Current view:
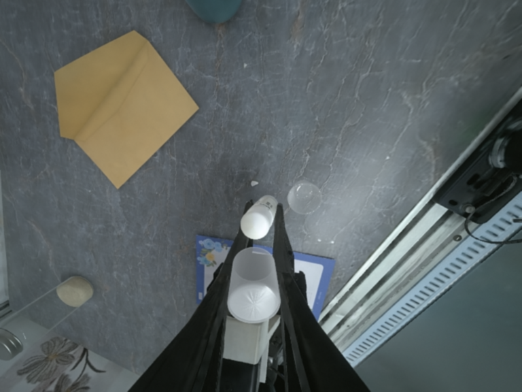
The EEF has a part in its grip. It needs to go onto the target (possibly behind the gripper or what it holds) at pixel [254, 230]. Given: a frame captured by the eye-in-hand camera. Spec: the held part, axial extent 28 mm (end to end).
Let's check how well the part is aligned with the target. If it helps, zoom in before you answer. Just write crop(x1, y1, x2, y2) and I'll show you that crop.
crop(210, 190, 330, 310)
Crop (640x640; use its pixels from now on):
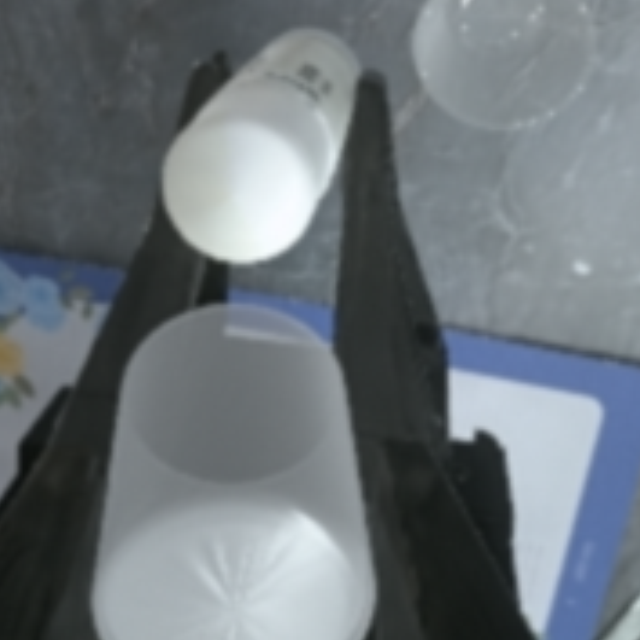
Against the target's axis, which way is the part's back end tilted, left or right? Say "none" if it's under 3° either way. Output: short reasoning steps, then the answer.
Leading end at [233, 398]
20 mm back along its center line: [233, 539]
If it were straight, that would be at [192, 536]
The difference has a component of 39.8 px right
At about 10.55 px/mm, that's 39.8 / 10.55 = 3.8 mm
Its back end leans asin(3.8 / 20) = 11° that way, so its leading end points left
Final answer: Right
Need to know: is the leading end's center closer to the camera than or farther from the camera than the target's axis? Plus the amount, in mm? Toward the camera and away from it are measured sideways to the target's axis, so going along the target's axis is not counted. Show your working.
Leading end at [233, 398], target at [235, 214]
Gap along the axis ≈ 33.1 mm
Pushed straight on, it lands at [277, 248]
Its miss has a component of 18.8 px farther from the camera
Scale that way ≈ 6.0 px/mm
Offset = 18.8 / 6.0 = 3.1 mm
Final answer: 3.1 mm farther
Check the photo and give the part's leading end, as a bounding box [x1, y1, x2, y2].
[121, 302, 344, 487]
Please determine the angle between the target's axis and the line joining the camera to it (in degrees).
31
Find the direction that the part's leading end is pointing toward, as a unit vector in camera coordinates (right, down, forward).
[-0.04, -0.32, 0.95]
